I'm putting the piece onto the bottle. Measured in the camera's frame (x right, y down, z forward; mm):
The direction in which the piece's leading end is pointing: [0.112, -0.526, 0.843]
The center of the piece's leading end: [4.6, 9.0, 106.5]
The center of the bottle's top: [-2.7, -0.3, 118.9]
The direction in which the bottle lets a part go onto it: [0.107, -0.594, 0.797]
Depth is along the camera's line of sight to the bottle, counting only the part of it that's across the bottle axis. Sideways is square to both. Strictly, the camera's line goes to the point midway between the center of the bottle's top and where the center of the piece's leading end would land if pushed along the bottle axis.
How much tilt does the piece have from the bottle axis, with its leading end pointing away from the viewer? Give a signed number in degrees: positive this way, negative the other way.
+5

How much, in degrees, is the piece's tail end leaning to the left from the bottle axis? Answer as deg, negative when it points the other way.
+1

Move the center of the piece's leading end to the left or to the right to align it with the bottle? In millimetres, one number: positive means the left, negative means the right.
+8.9
